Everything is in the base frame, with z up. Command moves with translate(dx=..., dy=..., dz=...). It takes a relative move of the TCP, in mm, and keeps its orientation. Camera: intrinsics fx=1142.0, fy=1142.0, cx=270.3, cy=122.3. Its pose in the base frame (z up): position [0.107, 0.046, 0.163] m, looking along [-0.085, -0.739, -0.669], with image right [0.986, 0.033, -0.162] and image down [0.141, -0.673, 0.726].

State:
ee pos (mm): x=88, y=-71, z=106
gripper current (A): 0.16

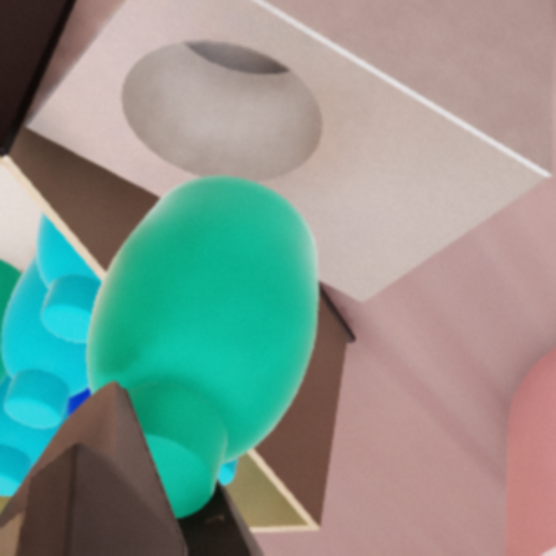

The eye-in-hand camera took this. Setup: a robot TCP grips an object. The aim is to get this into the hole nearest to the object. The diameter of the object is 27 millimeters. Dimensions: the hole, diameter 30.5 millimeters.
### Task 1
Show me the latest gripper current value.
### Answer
0.16 A
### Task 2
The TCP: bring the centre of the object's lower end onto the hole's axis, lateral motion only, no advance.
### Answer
translate(dx=-6, dy=-1, dz=0)
